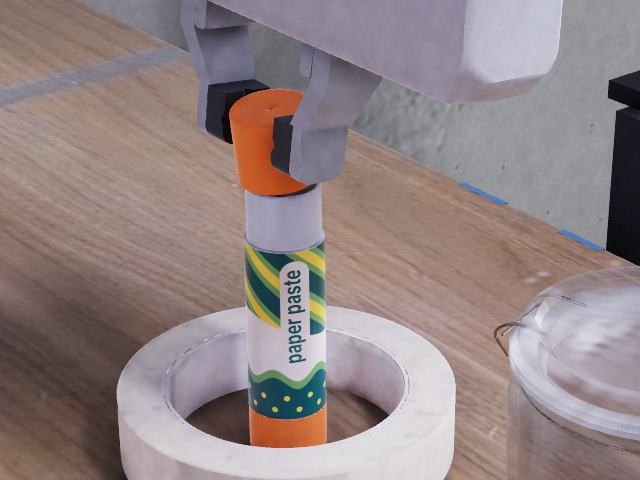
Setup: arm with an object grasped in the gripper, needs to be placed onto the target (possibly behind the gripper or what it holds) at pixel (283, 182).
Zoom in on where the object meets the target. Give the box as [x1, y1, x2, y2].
[210, 70, 350, 210]
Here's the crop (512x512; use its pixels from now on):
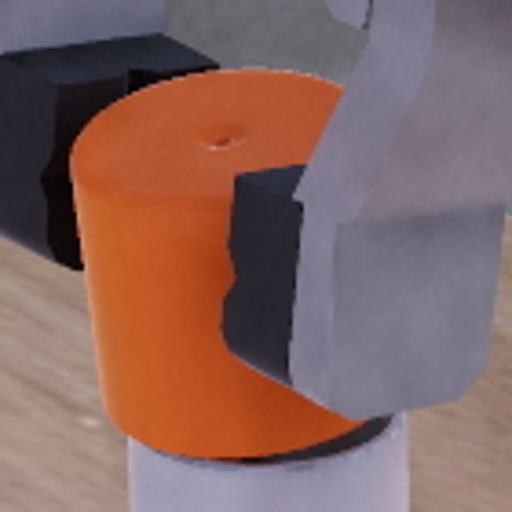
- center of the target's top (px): (267, 410)
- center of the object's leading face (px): (253, 382)
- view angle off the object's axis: 61°
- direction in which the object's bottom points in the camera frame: [0.10, 0.85, 0.52]
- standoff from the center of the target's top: 2.1 mm
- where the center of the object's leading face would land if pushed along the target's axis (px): (254, 403)
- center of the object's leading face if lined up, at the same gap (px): (266, 389)

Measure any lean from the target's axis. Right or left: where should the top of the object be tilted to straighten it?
right

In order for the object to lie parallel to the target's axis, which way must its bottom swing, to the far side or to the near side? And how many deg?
near side, 5°

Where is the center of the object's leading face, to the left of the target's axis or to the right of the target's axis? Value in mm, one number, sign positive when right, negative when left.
-1.1

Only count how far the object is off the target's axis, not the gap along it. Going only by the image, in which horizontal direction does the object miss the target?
Leftward

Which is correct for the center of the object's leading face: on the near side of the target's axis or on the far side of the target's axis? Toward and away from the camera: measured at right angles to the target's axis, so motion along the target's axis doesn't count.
far side
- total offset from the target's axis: 1.9 mm
